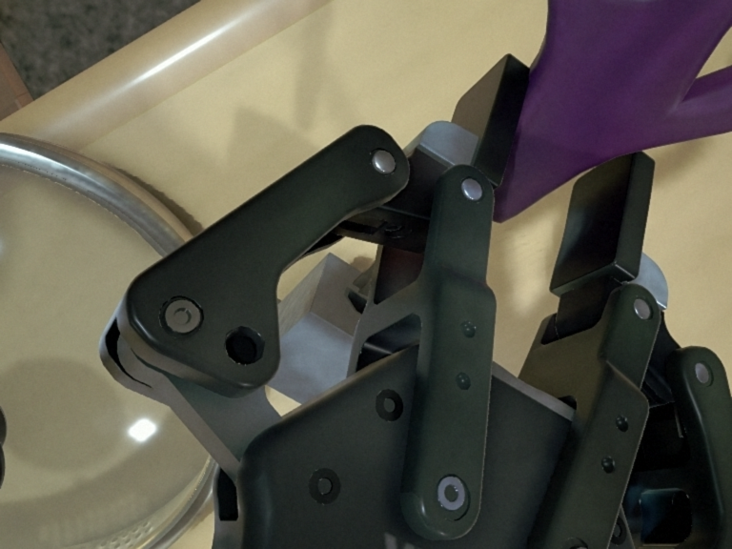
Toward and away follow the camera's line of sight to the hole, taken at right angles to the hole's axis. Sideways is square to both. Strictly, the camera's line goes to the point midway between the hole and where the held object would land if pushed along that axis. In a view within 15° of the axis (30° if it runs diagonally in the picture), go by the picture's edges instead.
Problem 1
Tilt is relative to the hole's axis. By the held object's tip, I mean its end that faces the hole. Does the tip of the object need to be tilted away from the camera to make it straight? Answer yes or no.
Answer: no
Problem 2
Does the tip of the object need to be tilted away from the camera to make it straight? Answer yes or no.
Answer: no
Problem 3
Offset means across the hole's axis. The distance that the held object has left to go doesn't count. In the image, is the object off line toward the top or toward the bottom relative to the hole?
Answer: Toward the top
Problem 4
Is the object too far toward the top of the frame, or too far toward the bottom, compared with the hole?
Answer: Too far toward the top
